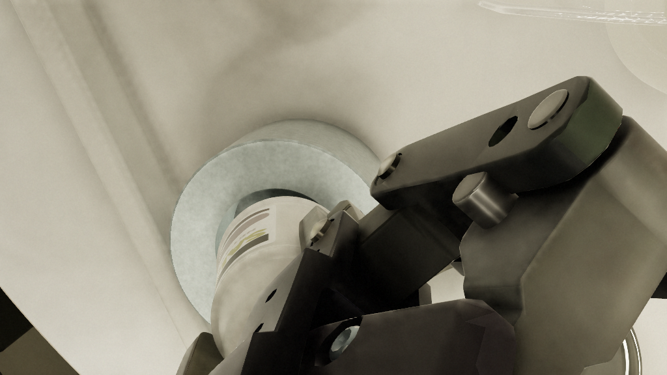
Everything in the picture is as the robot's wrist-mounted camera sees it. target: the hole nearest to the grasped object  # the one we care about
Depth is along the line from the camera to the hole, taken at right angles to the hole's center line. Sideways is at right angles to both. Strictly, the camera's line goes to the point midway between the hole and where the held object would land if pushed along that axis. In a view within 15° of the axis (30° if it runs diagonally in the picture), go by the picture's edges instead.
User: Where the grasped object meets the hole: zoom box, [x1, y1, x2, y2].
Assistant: [160, 100, 430, 370]
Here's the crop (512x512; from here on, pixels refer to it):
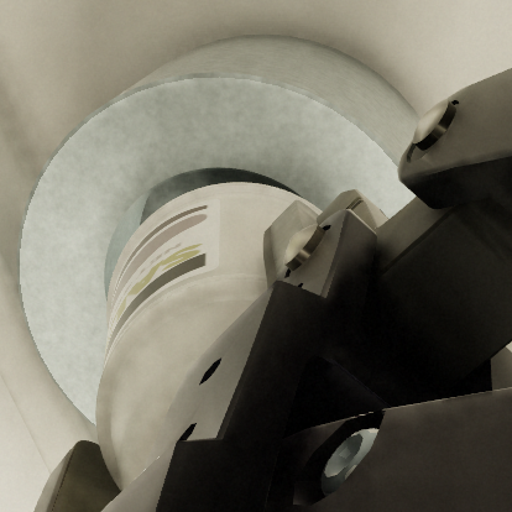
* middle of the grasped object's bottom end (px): [239, 308]
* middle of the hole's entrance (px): [226, 288]
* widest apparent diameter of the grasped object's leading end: 259 px
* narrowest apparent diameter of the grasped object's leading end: 248 px
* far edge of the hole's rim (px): [172, 387]
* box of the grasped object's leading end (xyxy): [109, 182, 367, 430]
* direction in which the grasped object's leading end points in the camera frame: [-0.08, -0.17, 0.98]
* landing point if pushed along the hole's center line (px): [250, 286]
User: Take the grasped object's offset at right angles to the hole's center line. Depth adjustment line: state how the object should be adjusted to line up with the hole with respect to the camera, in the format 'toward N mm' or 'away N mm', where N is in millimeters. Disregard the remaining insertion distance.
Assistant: away 2.8 mm
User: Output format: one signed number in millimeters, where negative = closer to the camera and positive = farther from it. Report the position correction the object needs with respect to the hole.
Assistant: 2.8
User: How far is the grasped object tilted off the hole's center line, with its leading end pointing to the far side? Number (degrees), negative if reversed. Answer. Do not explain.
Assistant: 10
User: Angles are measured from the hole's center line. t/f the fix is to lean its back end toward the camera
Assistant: false
